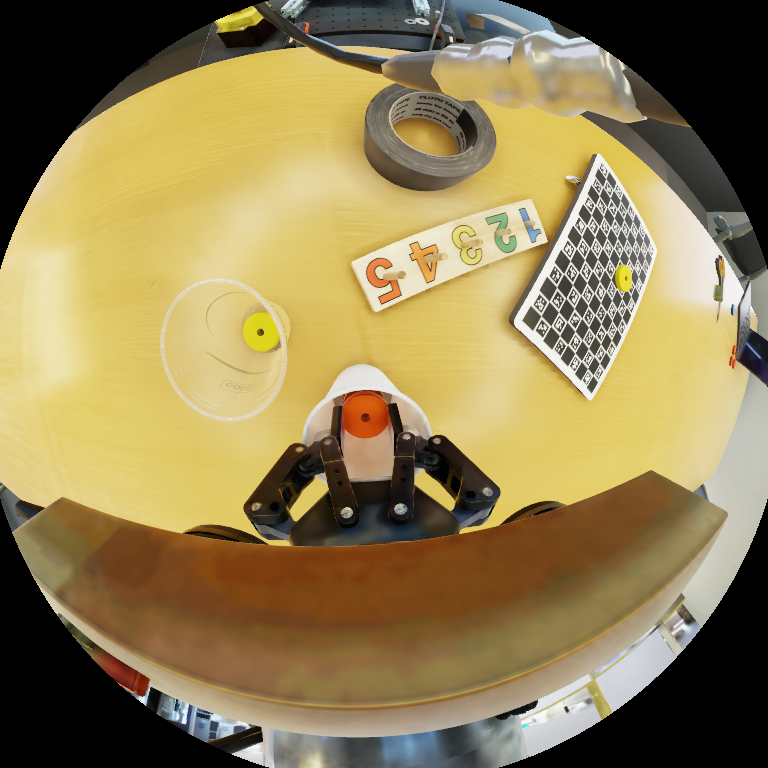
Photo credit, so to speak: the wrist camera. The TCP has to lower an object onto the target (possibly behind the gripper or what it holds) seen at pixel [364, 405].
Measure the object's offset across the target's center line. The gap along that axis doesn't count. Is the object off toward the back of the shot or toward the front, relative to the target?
Toward the front
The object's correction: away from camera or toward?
Away from the camera.
